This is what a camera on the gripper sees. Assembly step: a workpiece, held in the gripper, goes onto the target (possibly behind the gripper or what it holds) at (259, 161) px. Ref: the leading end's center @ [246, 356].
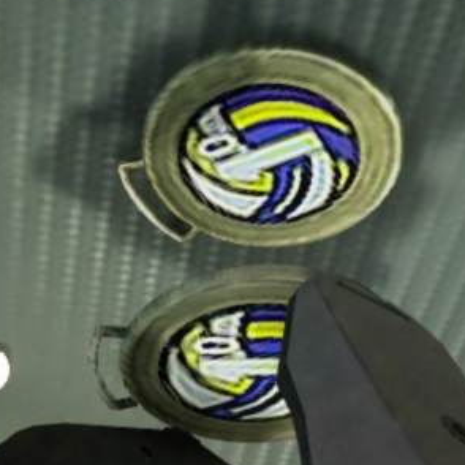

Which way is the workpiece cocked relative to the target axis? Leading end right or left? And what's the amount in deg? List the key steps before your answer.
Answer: Leading end at [246, 356]
10 mm back along its center line: [250, 417]
If it were straight, that would be at [245, 414]
The difference has a component of 4.6 px right
At about 7.55 px/mm, that's 4.6 / 7.55 = 0.6 mm
Its tail end leans asin(0.6 / 10) = 3° that way, so its leading end points left
Final answer: Left, 3 degrees
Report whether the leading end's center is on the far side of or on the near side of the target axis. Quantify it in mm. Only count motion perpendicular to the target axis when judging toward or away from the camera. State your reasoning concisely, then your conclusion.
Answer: Leading end at [246, 356], target at [259, 161]
Gap along the axis ≈ 29.6 mm
Pushed straight on, it lands at [247, 210]
Its miss has a component of 48.7 px to the far side
Scale that way ≈ 4.82 px/mm
Offset = 48.7 / 4.82 = 10.1 mm
Final answer: Far side, 10.1 mm
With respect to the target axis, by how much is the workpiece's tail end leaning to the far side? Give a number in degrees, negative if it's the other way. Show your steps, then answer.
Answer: If it were straight, the workpiece would be seen about 51° from end-on
It's seen about 54° from end-on
Its tail end leans 54 - 51 = 3° to the far side, so its leading end points to the near side
Final answer: 3
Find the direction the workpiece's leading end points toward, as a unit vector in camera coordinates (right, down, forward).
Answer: [-0.03, -0.73, 0.68]
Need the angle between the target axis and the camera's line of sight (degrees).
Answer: 40 degrees
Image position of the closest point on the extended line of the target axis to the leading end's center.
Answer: [259, 307]
